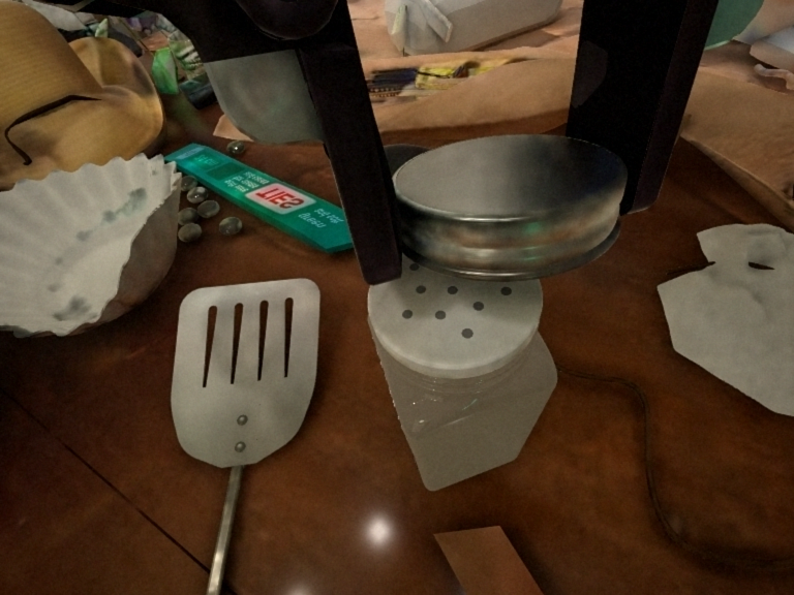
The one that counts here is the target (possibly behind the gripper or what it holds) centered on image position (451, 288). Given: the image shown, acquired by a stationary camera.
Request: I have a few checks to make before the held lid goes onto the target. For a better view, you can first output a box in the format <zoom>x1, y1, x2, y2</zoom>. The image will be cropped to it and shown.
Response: <zoom>170, 30, 620, 480</zoom>
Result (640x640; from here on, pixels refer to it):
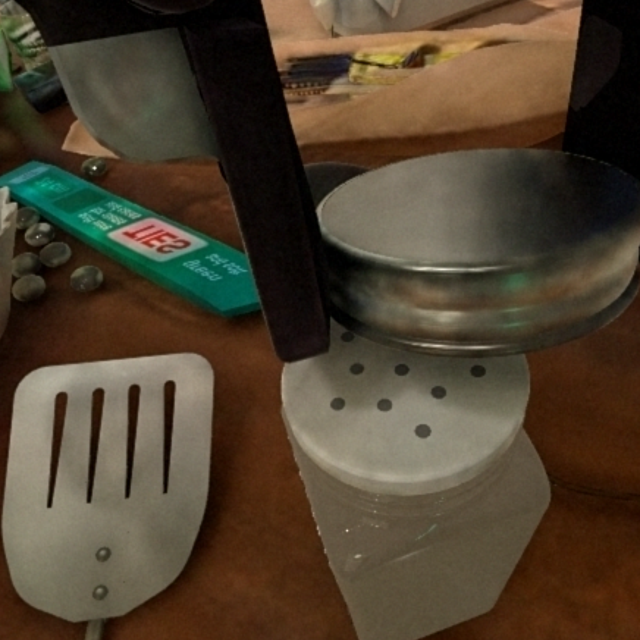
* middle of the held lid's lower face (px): (465, 270)
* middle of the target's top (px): (400, 367)
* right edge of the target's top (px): (531, 371)
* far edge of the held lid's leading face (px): (463, 212)
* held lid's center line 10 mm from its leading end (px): (467, 203)
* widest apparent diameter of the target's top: 250 px
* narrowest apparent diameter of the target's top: 194 px
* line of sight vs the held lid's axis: 63°
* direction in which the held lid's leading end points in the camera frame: [0.15, 0.78, 0.61]
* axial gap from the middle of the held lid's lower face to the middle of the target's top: 11.3 mm
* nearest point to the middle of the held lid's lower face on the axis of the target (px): (398, 317)
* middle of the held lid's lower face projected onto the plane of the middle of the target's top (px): (460, 322)
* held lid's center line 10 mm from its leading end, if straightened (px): (471, 212)

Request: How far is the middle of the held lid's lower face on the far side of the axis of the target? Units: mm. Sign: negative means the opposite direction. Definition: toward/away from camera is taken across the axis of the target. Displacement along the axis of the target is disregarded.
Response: 9.8

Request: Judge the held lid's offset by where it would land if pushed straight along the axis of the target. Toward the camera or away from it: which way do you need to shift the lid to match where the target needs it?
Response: Toward

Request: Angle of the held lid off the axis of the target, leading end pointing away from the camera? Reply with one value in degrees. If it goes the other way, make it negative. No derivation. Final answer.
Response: -14

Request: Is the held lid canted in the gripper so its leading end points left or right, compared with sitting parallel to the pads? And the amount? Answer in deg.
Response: 0°

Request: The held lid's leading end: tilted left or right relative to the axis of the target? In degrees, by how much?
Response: right, 3°

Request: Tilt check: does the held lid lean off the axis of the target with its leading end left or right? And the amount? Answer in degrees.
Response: right, 3°
